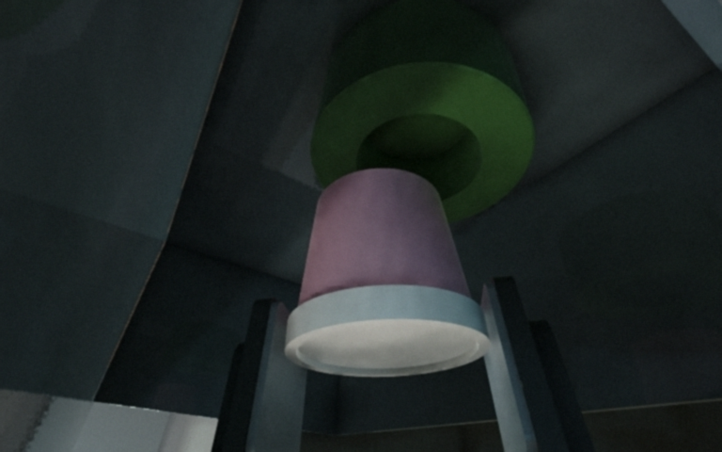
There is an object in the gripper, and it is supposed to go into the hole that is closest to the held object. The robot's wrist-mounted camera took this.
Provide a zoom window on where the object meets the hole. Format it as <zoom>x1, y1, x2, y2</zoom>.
<zoom>250, 0, 620, 370</zoom>
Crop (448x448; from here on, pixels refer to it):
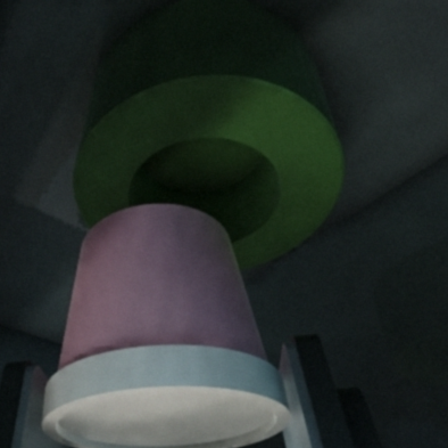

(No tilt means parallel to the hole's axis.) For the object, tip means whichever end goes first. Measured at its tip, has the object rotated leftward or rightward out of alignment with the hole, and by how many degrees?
Leftward, 5°

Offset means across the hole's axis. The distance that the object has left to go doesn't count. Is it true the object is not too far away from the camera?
Yes

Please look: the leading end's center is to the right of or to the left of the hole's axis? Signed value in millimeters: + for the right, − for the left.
-14.7

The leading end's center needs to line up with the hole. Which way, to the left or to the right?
right

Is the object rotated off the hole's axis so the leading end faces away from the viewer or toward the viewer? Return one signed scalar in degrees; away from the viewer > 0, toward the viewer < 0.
-1

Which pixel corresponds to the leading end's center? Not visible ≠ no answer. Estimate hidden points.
(155, 255)

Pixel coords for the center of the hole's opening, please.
(202, 200)

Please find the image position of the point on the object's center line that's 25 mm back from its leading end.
(159, 331)

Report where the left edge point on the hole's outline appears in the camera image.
(128, 200)

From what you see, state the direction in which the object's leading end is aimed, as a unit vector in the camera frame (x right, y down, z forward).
[-0.02, -0.82, 0.57]

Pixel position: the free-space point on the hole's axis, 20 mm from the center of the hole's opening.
(204, 246)

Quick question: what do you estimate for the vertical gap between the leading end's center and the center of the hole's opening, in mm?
26.9

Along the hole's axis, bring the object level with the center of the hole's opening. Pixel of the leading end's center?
(158, 191)
